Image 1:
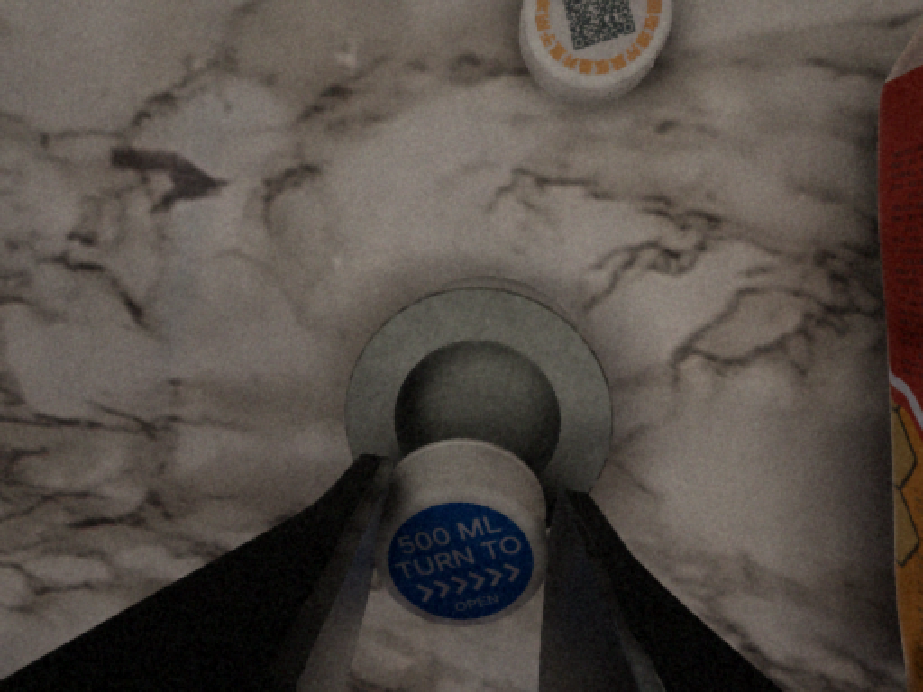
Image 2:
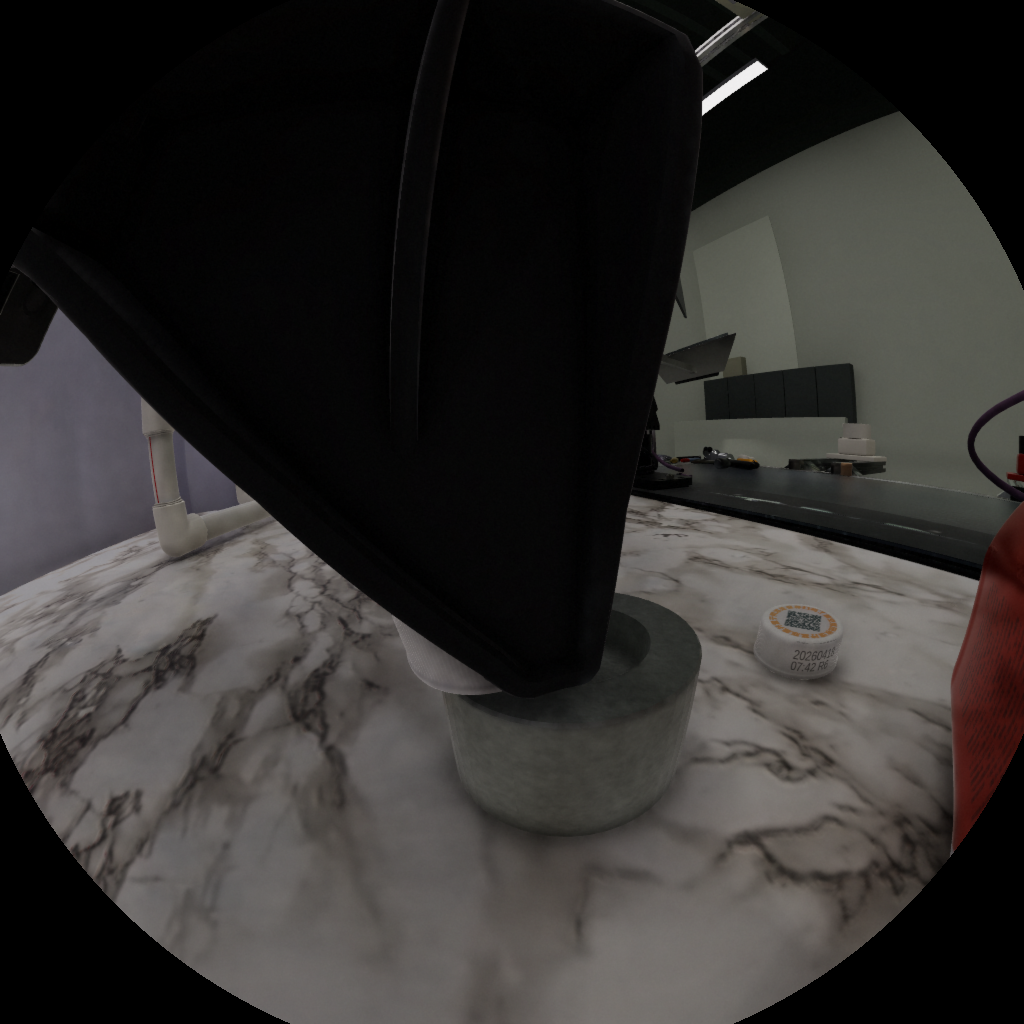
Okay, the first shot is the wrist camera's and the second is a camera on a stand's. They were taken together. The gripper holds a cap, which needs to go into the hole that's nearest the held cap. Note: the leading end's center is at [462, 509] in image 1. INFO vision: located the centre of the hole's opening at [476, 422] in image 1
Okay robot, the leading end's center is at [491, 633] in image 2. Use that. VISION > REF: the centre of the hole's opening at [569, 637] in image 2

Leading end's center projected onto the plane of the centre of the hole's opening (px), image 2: [493, 657]

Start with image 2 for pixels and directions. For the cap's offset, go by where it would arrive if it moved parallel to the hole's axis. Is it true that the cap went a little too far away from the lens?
No

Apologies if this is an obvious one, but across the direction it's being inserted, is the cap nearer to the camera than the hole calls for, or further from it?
nearer
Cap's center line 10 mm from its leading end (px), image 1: [461, 543]

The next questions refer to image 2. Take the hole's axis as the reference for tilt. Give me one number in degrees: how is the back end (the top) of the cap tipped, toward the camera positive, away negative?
+9°

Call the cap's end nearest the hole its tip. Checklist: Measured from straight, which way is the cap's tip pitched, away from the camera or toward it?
The tip is pitched 9° away from the camera.
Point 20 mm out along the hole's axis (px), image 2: [568, 540]

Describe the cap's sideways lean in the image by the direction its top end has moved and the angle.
Left, 8°
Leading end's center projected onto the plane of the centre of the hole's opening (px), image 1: [464, 498]
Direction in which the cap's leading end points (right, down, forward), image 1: [0.03, -0.37, 0.93]
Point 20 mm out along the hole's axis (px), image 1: [468, 457]
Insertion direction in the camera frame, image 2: [0.06, 0.98, 0.18]
